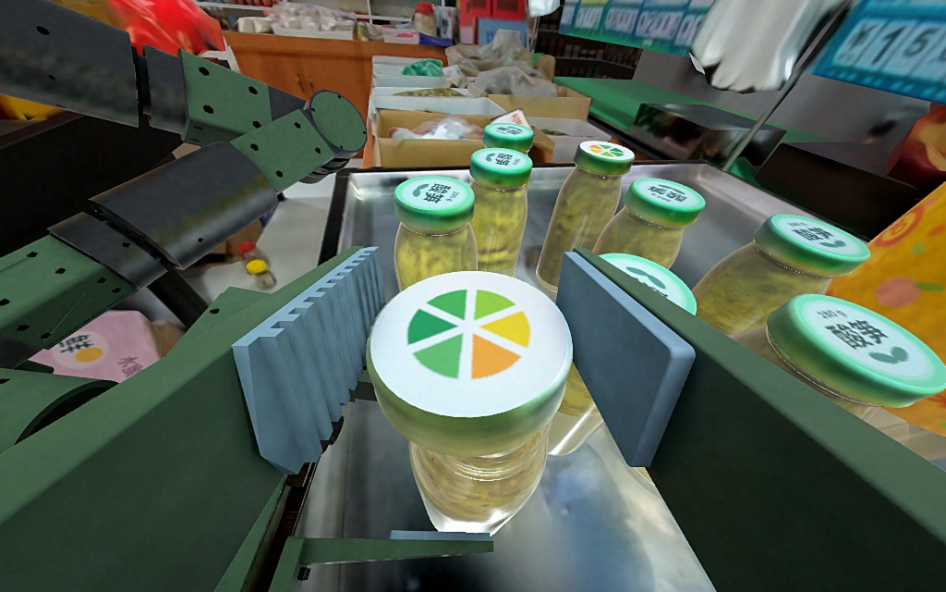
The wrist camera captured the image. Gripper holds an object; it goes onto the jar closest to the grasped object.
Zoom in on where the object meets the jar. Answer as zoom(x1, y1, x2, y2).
zoom(310, 250, 610, 550)
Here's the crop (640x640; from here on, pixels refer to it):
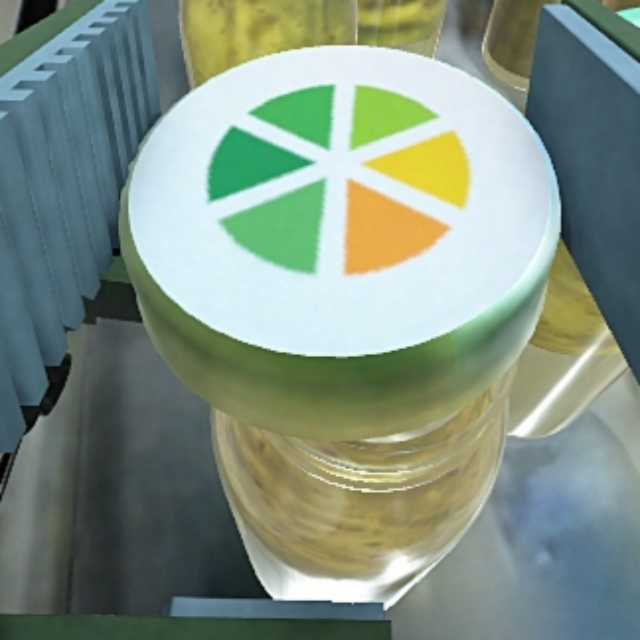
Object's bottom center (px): (341, 230)
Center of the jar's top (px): (380, 291)
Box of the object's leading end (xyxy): [137, 103, 546, 443]
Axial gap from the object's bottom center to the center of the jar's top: 19.3 mm
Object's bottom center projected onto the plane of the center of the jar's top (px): (334, 297)
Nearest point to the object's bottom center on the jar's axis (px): (394, 224)
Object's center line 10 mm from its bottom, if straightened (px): (346, 184)

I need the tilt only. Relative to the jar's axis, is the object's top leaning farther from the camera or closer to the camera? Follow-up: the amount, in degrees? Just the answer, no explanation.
5.3° farther

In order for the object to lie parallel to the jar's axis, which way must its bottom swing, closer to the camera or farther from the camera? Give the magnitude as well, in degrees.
5.3° farther

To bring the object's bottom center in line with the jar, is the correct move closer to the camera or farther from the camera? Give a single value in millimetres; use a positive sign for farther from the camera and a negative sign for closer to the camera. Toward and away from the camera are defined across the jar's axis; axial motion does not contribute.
+2.3

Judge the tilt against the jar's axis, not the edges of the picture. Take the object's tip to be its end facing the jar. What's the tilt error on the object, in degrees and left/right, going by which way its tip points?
5.4° right
